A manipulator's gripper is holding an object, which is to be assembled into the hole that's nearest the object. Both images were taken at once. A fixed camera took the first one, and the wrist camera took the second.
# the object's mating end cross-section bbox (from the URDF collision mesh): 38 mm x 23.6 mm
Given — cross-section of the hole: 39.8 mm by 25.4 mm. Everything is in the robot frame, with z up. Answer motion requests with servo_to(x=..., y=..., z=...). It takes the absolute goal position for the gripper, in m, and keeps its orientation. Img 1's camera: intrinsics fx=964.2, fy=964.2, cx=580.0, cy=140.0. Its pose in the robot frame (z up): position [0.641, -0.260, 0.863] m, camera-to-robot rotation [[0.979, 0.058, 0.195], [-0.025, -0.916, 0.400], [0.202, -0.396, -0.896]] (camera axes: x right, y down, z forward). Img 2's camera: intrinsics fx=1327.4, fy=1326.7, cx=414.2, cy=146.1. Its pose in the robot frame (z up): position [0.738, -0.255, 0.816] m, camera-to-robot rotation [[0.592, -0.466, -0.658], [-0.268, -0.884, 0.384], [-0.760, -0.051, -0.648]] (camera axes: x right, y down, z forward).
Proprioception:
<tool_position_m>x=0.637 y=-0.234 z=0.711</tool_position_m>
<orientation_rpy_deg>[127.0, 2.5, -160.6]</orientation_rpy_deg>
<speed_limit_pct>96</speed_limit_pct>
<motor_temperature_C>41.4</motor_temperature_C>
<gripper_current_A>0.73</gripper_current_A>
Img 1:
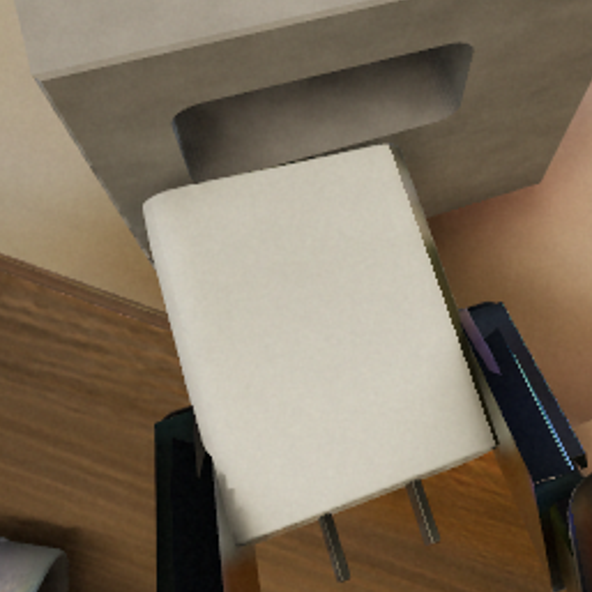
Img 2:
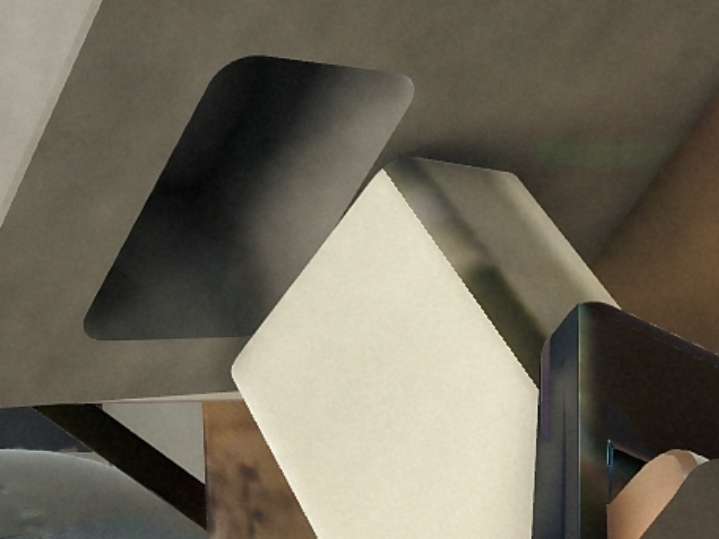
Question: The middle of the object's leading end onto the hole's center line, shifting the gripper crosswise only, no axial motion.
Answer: servo_to(x=0.646, y=-0.231, z=0.733)
